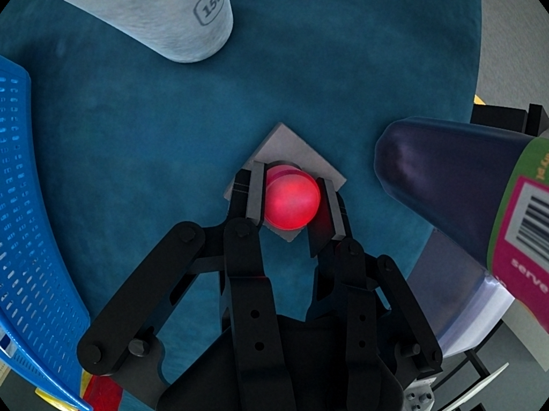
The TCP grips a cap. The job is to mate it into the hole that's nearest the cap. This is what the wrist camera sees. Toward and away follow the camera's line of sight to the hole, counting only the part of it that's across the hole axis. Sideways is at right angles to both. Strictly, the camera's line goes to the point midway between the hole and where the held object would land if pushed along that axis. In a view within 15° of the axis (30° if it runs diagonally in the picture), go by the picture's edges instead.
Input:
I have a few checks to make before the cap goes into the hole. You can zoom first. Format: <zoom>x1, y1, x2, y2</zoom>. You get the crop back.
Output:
<zoom>230, 120, 330, 220</zoom>
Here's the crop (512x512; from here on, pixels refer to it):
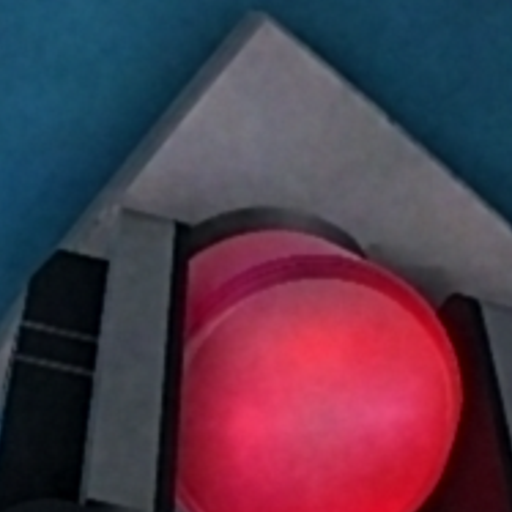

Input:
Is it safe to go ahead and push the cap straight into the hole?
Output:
Not yet. Swing the cap's tail end 6 deg left and 3 deg away from the camera, pivoting on its leading end. Then guide it straight in.
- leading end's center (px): [271, 369]
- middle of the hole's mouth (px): [262, 343]
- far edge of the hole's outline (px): [308, 461]
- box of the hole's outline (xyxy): [123, 206, 398, 470]
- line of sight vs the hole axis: 19 deg
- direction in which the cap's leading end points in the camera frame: [-0.17, -0.29, 0.94]
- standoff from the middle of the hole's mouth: 10 mm
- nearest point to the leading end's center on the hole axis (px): [273, 369]
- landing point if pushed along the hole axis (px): [261, 342]
